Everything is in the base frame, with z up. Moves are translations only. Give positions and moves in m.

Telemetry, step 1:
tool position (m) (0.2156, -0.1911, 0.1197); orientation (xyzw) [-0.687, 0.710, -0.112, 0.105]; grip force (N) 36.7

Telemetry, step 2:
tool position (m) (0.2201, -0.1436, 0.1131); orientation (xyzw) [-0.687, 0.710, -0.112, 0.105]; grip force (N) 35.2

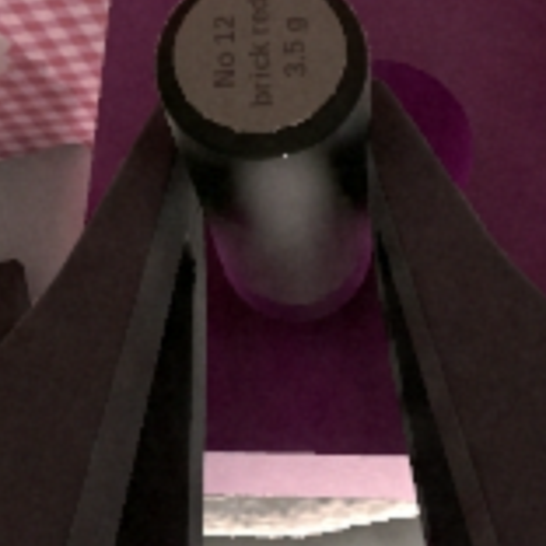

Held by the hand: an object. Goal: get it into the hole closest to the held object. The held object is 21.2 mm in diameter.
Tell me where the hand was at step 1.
(0.2156, -0.1911, 0.1197)
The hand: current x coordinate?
0.2201
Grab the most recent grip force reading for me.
35.2 N
